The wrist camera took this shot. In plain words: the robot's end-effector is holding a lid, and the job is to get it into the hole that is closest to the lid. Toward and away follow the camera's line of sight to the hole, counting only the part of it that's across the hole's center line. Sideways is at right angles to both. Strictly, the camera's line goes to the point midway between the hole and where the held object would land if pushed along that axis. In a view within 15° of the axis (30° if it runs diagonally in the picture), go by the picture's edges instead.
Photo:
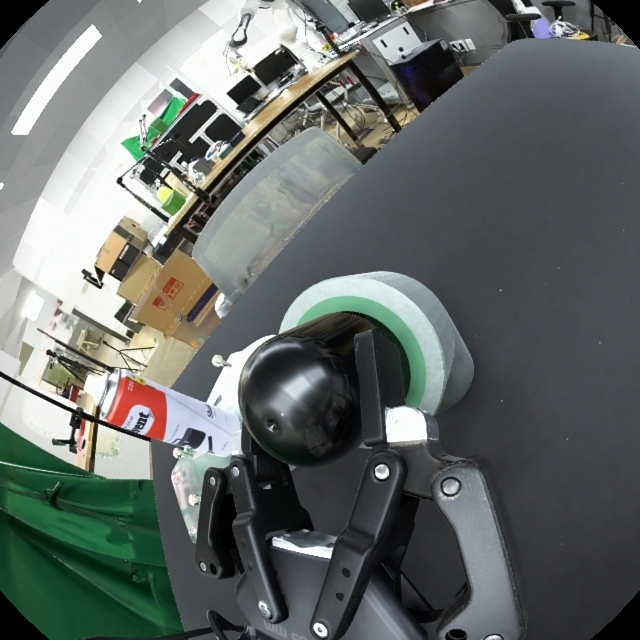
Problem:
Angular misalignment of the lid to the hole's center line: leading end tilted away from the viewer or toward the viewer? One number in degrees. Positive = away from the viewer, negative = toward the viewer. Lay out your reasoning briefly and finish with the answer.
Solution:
If it were straight, the lid would be seen about 34° from end-on
It's seen about 33° from end-on
Its tail end leans 34 - 33 = 1° toward the viewer, so its leading end points away from the viewer
Answer: 1

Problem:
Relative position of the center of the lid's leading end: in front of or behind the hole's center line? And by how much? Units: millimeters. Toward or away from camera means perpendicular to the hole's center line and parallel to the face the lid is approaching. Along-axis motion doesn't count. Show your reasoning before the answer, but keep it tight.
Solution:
Leading end at (342, 369), hole at (350, 371)
Gap along the axis ≈ 3.0 mm
Pushed straight in, it lands at (345, 367)
Its miss has a component of 1.3 px away from the viewer
Scale that way ≈ 1.79 px/mm
Offset = 1.3 / 1.79 = 0.7 mm
Answer: behind, 0.7 mm

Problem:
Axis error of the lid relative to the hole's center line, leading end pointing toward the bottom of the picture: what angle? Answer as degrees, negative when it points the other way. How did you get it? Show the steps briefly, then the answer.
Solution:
Leading end at (342, 369)
50 mm back along its center line: (277, 421)
If it were straight, that would be at (275, 419)
The difference has a component of 2.6 px toward the bottom of the picture
At about 3.05 px/mm, that's 2.6 / 3.05 = 0.9 mm
Its tail end leans asin(0.9 / 50) = 1° that way, so its leading end points toward the top of the picture
Answer: -1
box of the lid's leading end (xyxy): [294, 312, 399, 419]
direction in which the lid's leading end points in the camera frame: [0.49, -0.20, 0.85]
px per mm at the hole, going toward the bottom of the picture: 2.1
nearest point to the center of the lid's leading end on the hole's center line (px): (348, 373)
